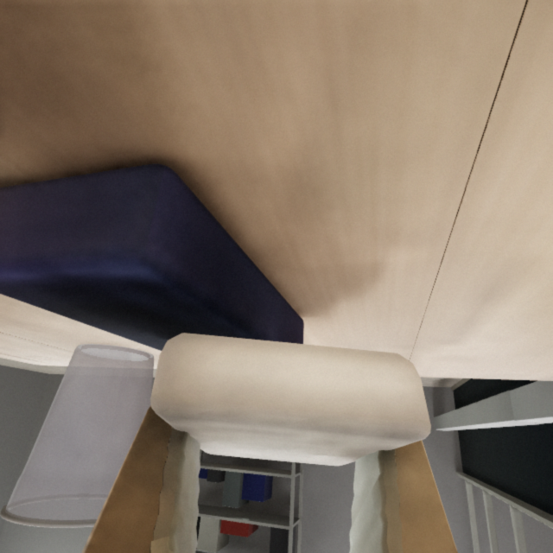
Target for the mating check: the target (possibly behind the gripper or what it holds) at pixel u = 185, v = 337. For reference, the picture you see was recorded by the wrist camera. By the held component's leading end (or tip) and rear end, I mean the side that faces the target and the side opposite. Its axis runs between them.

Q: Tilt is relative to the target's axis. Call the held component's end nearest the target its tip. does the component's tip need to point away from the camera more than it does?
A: no
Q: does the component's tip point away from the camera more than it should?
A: yes
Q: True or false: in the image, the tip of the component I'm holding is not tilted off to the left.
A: True
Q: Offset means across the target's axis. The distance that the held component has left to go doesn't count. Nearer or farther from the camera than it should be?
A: nearer
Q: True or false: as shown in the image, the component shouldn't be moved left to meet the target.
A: False
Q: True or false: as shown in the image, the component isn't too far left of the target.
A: True
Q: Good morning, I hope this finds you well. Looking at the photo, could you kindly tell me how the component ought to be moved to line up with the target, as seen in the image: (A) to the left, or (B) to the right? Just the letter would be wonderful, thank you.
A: A
